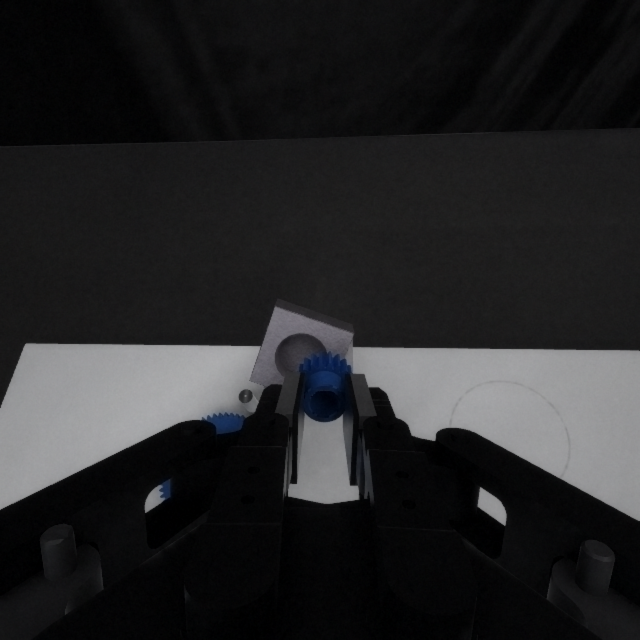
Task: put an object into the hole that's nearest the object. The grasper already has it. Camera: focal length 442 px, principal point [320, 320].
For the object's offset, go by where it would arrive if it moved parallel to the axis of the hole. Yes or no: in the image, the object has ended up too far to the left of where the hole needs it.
No
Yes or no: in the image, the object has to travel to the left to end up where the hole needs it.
Yes
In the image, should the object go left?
Yes
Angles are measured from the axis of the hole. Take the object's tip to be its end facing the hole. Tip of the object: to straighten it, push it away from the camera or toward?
Away
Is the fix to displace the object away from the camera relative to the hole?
Yes
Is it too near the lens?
Yes
